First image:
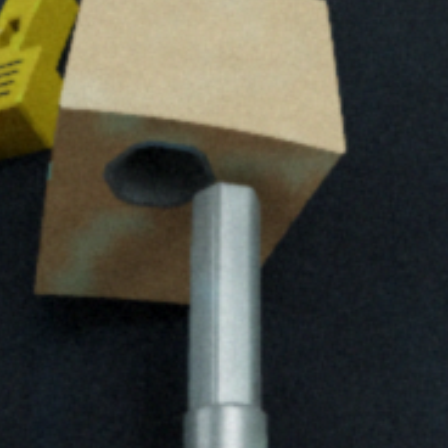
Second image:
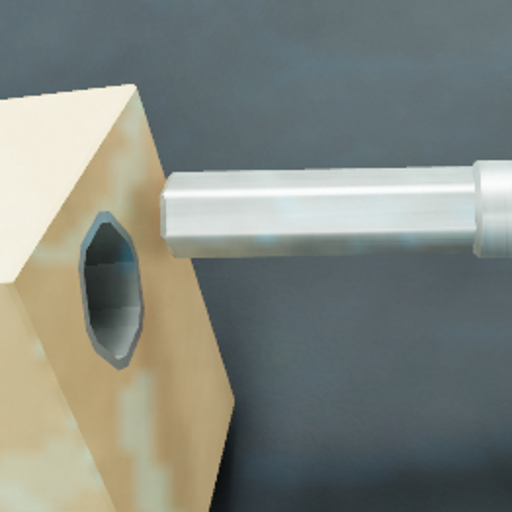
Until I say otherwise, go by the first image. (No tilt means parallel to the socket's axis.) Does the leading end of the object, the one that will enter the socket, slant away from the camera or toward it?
toward
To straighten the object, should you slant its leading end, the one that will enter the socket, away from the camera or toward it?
away
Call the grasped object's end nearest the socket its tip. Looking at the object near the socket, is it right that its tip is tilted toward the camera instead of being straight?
Yes
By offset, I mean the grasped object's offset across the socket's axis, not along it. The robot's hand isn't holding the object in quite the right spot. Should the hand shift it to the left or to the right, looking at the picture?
It should shift it to the left.
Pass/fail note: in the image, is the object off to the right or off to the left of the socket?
Off to the right
